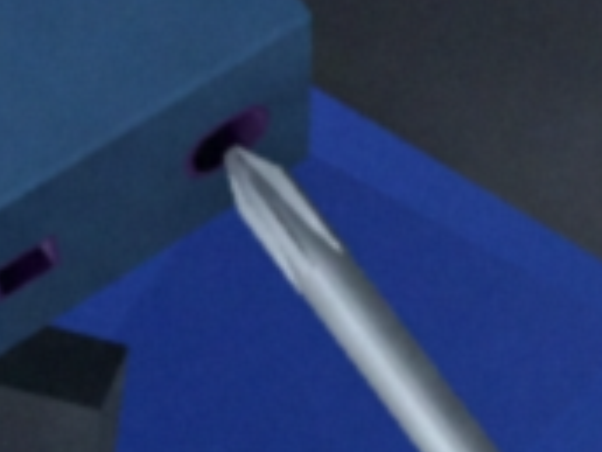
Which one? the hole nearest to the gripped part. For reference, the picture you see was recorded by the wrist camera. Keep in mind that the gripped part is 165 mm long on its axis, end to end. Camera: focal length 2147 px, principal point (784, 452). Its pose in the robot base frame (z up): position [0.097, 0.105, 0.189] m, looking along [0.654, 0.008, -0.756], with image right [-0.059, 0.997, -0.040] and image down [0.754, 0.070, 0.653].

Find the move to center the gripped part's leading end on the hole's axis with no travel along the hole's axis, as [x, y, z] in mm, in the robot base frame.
[0.5, 0.0, -0.5]
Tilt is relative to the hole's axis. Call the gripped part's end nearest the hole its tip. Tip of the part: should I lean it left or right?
Left.
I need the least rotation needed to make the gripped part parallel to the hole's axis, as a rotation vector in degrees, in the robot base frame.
[-3, 1, 0]
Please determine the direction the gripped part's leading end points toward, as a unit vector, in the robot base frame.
[-0.45, -0.66, -0.60]
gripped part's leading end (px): (233, 151)
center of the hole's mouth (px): (227, 142)
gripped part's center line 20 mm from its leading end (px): (401, 374)
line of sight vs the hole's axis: 68°
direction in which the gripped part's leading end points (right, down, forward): [-0.61, -0.78, 0.15]
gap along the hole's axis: 1.0 mm
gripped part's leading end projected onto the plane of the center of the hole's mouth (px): (224, 140)
